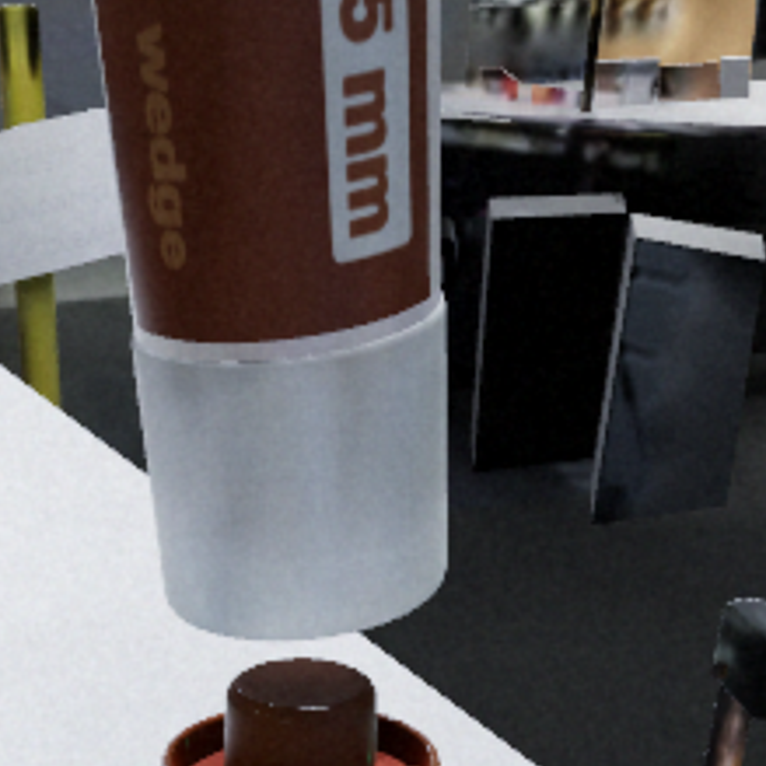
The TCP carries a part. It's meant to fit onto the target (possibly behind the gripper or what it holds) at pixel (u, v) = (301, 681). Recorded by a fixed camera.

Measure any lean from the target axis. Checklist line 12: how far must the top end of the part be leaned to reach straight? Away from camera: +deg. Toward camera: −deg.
5.3°
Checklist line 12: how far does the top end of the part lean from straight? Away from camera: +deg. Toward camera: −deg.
-5.3°
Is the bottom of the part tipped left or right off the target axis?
Right
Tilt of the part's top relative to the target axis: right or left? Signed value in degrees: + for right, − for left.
-4.8
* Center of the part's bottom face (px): (303, 580)
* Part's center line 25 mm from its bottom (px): (273, 130)
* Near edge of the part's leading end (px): (303, 643)
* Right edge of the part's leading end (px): (446, 568)
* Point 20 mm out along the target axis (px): (308, 359)
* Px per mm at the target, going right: 15.1
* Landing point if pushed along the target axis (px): (301, 684)
